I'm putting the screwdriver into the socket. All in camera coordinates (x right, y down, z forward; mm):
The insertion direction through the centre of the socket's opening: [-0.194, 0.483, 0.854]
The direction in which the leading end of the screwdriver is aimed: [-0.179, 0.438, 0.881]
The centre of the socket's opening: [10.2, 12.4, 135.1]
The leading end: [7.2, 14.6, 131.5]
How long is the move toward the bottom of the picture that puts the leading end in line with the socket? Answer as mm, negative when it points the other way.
-4
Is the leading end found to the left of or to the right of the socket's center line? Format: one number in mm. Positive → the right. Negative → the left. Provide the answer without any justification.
-3
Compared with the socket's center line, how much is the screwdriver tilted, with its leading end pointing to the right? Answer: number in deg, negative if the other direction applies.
1
